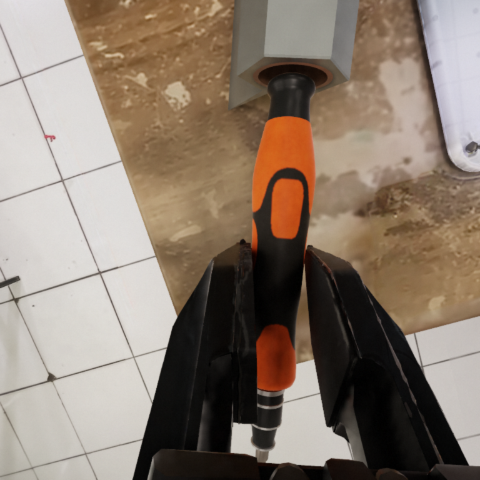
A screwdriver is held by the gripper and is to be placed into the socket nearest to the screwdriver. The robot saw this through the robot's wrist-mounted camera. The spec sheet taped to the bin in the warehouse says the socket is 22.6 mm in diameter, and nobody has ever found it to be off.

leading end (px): (291, 82)
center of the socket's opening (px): (292, 78)
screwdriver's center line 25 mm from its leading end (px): (285, 158)
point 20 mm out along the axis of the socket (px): (286, 141)
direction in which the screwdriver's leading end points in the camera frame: [0.08, -1.00, -0.01]
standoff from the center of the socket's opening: 0.001 m
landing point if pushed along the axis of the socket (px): (291, 77)
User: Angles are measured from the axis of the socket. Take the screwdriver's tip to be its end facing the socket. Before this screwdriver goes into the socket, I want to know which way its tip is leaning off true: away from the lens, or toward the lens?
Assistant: Away from the lens
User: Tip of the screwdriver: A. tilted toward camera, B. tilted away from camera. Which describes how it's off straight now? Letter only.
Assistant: B
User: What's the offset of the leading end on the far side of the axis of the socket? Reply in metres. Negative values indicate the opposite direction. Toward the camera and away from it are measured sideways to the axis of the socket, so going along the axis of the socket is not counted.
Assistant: -0.001
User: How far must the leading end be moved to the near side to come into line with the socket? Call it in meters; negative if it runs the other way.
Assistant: -0.001
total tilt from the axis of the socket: 9 degrees
